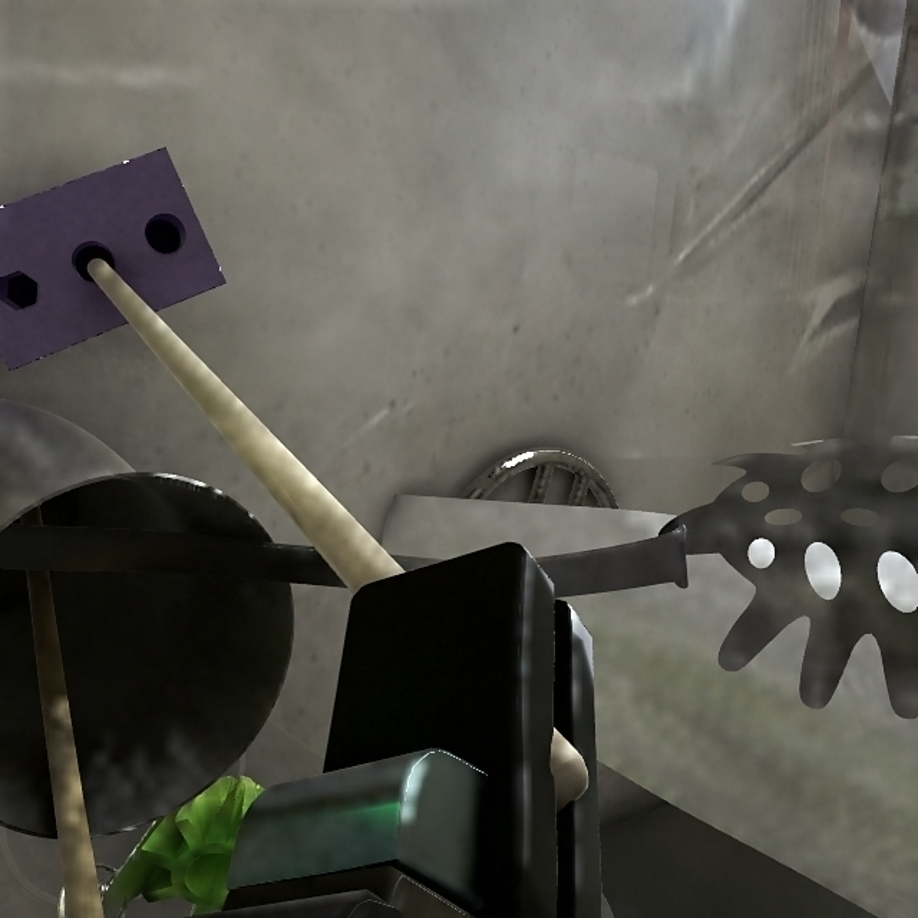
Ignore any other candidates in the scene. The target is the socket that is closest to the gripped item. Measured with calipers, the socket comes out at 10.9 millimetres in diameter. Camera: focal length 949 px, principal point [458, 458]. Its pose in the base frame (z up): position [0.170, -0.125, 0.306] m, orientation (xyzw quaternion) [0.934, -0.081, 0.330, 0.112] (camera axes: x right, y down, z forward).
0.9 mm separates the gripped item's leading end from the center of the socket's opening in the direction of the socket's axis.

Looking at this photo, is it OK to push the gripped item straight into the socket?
No. Swing the gripped item's rear end 10° to the left and 14° toward the top of the picture, pivoting on its leading end. Then guide it straight in.
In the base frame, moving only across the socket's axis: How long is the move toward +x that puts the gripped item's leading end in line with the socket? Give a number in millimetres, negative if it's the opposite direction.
-0.6
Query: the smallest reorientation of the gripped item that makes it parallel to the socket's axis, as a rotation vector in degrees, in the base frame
[-14, -9, -4]
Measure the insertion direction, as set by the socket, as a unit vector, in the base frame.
[0.33, -0.06, -0.94]
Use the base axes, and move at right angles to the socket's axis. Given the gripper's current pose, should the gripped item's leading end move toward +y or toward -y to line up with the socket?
+y
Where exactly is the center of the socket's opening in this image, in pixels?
[93, 261]
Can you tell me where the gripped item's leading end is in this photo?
[96, 267]
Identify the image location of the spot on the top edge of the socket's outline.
[91, 240]
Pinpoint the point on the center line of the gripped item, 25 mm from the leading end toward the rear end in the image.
[115, 288]
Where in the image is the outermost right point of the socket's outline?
[114, 261]
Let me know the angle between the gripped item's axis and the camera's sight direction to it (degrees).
16
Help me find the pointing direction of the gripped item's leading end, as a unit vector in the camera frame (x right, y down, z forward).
[-0.49, -0.37, 0.79]
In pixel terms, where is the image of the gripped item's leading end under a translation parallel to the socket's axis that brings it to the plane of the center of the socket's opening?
[96, 267]
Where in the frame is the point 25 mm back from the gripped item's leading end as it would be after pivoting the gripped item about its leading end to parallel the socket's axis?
[94, 264]
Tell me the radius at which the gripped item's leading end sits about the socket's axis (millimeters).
1.8
